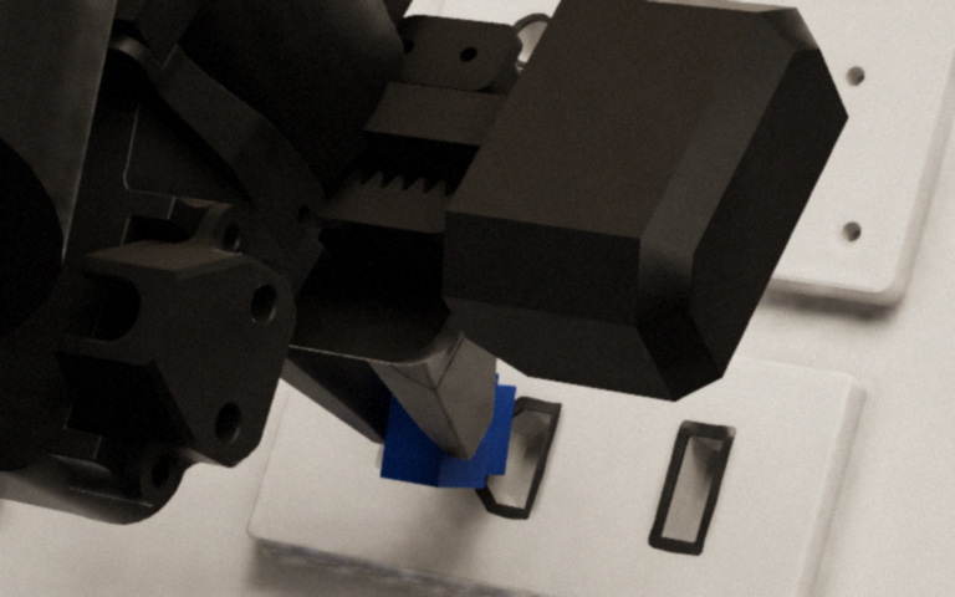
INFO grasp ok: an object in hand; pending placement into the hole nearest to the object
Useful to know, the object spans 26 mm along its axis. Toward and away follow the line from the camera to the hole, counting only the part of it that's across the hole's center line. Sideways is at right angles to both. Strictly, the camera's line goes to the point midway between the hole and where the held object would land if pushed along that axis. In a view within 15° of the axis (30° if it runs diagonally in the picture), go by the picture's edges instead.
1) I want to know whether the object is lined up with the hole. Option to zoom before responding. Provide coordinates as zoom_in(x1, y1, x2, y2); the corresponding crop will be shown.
zoom_in(330, 290, 590, 550)
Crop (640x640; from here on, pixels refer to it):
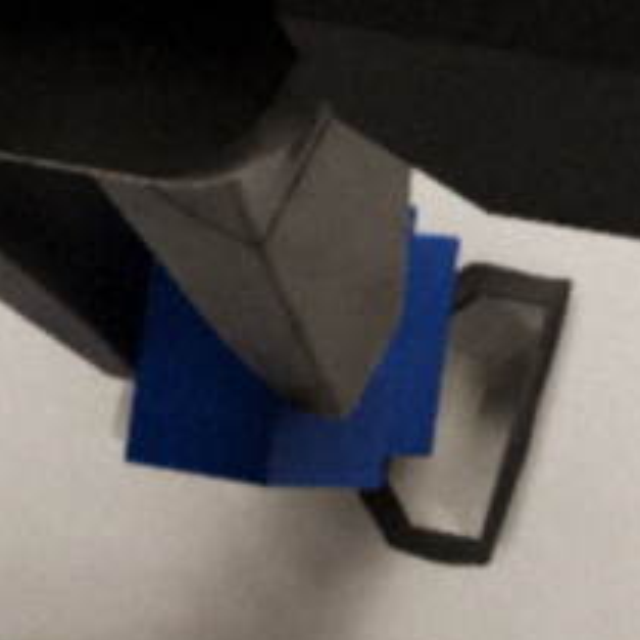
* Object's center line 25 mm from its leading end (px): (219, 330)
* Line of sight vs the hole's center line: 33°
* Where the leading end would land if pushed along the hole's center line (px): (430, 358)
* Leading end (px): (399, 339)
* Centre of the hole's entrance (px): (457, 410)

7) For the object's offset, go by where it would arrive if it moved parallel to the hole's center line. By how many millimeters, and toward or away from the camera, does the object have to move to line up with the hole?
4.5 mm toward the camera.
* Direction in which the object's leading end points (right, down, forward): [0.52, 0.06, 0.85]
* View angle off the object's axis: 31°
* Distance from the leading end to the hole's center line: 5.0 mm
